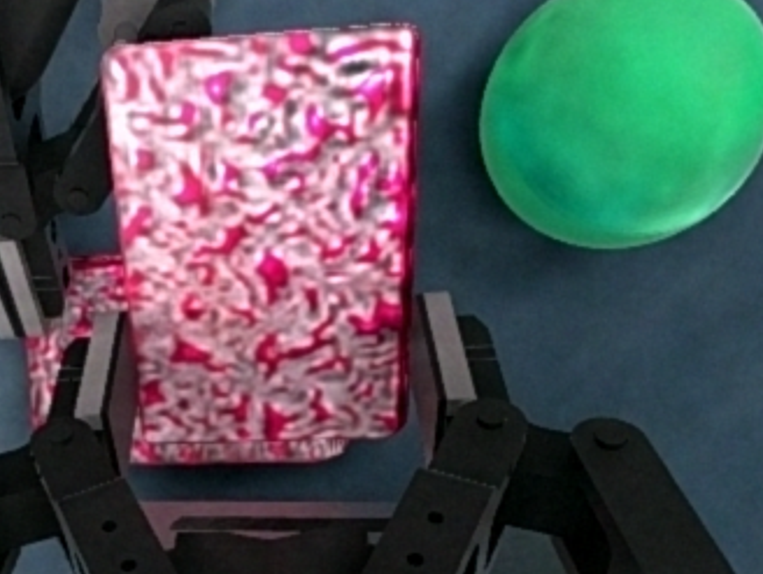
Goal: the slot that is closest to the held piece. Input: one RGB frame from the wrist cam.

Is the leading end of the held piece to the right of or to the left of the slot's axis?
Left

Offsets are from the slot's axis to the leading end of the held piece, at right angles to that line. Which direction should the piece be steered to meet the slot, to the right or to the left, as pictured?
It should be steered to the right.

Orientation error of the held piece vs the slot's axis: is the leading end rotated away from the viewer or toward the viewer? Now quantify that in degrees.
0.5 degrees away

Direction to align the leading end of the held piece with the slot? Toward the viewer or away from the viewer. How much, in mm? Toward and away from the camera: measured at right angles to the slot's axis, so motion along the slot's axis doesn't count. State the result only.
1.7 mm away

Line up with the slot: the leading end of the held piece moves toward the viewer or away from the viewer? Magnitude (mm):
1.7 mm away

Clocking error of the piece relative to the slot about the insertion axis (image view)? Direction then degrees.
CCW 2.3 deg

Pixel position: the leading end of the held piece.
(274,440)

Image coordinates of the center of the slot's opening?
(294,524)

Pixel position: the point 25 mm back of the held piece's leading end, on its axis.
(270,343)

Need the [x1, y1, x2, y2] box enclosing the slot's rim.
[168, 516, 423, 532]

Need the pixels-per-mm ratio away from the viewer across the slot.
2.3

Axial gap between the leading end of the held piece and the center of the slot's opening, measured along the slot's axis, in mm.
25.2 mm

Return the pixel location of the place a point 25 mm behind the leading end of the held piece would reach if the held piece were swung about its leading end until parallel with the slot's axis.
(271,342)
